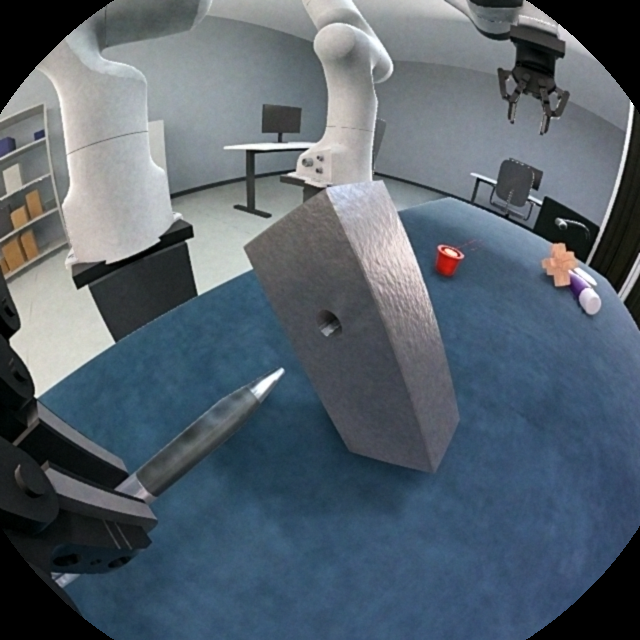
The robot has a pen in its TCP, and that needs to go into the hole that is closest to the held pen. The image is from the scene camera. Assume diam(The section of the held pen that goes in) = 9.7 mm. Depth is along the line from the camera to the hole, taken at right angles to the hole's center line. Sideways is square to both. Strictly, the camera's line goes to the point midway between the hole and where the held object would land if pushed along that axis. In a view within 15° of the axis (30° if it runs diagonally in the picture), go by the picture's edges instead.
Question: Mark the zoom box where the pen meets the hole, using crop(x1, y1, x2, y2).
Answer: crop(200, 260, 410, 470)
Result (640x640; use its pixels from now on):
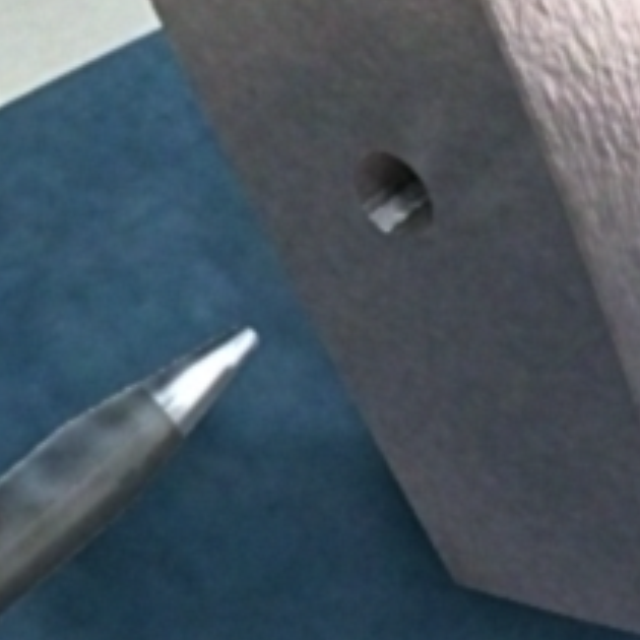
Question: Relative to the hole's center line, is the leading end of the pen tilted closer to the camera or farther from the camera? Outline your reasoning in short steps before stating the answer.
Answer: Leading end at [249, 334]
20 mm back along its center line: [100, 462]
If it were straight, that would be at [98, 454]
The difference has a component of 4.3 px farther from the camera
At about 2.03 px/mm, that's 4.3 / 2.03 = 2.1 mm
Its back end leans asin(2.1 / 20) = 6° that way, so its leading end points closer to the camera
Answer: closer
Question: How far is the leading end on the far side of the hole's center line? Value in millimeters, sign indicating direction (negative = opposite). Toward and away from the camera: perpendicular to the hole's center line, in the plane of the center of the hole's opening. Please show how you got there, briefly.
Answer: Leading end at [249, 334], hole at [392, 196]
Gap along the axis ≈ 18.8 mm
Pushed straight in, it lands at [365, 240]
Its miss has a component of 48.1 px farther from the camera
Scale that way ≈ 5.53 px/mm
Offset = 48.1 / 5.53 = 8.7 mm
Answer: 8.7
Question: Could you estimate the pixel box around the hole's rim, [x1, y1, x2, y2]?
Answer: [353, 150, 433, 239]
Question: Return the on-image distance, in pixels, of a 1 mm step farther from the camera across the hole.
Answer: 6.0
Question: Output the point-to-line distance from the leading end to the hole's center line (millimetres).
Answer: 8.9
